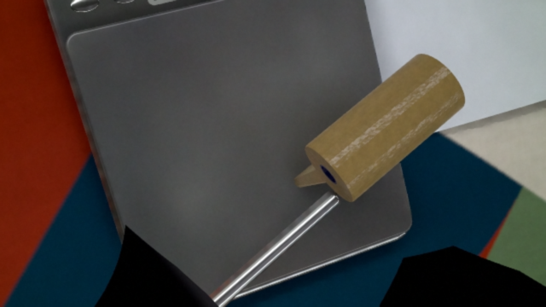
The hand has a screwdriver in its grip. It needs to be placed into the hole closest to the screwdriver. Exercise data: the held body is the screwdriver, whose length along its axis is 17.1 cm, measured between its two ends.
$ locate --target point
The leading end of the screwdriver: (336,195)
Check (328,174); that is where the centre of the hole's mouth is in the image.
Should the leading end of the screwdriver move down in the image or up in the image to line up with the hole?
Up

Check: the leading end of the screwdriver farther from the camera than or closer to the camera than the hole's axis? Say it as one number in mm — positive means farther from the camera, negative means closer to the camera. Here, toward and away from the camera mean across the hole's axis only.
2

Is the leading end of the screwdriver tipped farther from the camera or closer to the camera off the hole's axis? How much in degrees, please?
0 deg

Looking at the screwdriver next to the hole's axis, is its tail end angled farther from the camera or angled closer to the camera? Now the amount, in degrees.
0 deg
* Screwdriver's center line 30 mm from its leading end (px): (246,275)
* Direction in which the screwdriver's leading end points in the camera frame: [0.75, -0.64, 0.16]
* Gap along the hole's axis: 2 mm
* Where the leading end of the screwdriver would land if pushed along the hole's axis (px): (341,191)
